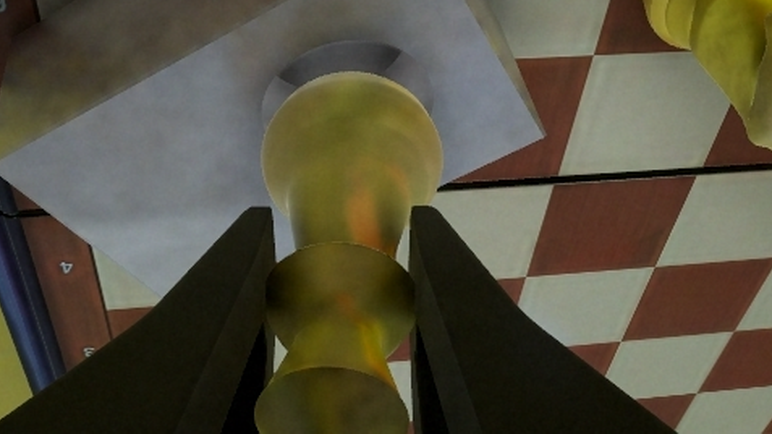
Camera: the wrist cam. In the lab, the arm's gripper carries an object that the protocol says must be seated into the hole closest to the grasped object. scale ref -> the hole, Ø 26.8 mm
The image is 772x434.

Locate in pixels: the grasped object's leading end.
[353, 141]
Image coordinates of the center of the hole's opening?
[348, 109]
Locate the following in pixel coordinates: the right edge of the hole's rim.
[433, 92]
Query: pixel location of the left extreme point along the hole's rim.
[263, 126]
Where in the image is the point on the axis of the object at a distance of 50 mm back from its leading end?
[331, 415]
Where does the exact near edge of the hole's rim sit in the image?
[335, 42]
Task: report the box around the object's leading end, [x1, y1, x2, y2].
[270, 69, 436, 207]
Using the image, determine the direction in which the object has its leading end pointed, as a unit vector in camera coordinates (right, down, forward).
[0.05, -0.56, 0.83]
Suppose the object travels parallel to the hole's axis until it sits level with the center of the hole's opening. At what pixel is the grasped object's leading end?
[346, 108]
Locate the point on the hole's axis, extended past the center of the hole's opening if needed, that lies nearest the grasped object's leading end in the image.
[354, 143]
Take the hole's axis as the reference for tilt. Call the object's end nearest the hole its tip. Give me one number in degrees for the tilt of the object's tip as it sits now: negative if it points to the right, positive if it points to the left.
-8.7°
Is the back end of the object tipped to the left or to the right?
left
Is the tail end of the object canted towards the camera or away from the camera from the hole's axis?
Towards
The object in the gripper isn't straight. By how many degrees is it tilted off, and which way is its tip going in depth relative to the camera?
11.2°, tip away from the camera
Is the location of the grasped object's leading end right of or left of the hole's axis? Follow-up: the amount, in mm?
Left, 0.2 mm
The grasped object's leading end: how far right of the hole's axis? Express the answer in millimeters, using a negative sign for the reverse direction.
-0.2
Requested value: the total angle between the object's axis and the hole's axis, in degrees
14.1°
